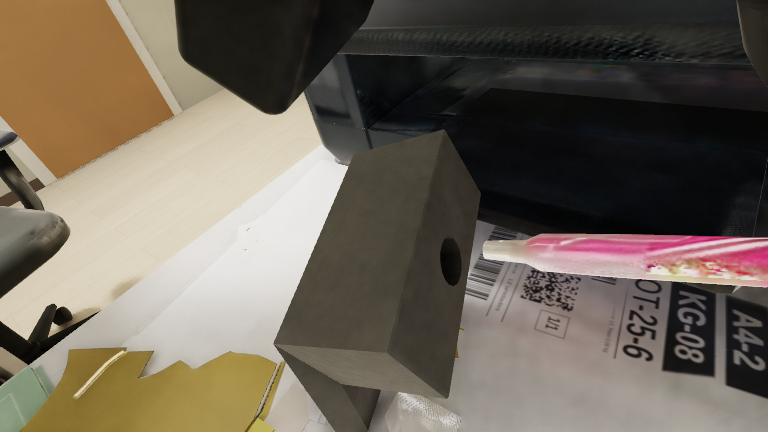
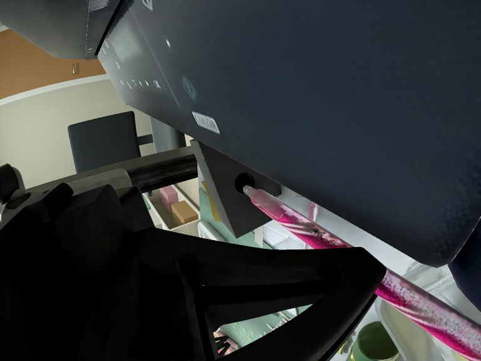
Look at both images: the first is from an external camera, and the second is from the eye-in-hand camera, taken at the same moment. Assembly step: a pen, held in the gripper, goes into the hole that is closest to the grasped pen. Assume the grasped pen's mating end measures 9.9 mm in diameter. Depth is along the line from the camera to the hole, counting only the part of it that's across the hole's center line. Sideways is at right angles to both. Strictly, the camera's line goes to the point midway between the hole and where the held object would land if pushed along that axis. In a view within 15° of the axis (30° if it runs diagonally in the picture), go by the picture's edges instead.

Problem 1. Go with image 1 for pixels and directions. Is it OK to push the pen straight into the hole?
Not yet. Tilt the pen's back end 7° up in the image and 2° farther from the camera, pivoting on its leading end. Move the pen 2.6 mm down in the image and 3.2 mm farther from the camera. Then push it straight in.
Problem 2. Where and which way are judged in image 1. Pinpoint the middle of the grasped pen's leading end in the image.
(486, 249)
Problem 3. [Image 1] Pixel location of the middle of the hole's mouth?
(451, 261)
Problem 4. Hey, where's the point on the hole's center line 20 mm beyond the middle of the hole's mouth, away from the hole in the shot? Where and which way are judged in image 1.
(516, 256)
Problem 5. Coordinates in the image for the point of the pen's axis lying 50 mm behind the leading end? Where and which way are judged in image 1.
(711, 260)
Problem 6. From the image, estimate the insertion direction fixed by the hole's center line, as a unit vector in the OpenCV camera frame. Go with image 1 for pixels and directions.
[-0.82, 0.13, 0.56]
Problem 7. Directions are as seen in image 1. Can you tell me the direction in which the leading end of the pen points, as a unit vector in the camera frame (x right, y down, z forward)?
[-0.80, 0.01, 0.60]
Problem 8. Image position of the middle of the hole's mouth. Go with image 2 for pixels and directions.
(244, 183)
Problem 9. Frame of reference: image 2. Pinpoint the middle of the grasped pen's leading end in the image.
(246, 189)
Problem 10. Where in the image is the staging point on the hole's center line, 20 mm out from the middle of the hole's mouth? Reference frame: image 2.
(256, 189)
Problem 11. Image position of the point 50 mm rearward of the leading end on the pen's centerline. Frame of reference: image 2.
(293, 221)
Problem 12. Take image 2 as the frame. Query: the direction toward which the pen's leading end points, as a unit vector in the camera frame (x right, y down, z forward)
[-0.42, -0.27, 0.87]
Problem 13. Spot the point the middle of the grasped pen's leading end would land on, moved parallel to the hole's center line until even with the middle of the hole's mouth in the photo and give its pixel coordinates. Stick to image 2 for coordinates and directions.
(239, 185)
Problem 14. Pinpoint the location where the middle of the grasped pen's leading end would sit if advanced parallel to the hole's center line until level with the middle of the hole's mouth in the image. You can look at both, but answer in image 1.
(446, 253)
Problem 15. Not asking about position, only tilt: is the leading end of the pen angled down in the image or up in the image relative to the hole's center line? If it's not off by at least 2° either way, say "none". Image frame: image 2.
Up
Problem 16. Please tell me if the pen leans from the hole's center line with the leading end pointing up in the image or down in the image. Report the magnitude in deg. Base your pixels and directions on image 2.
Up, 3°
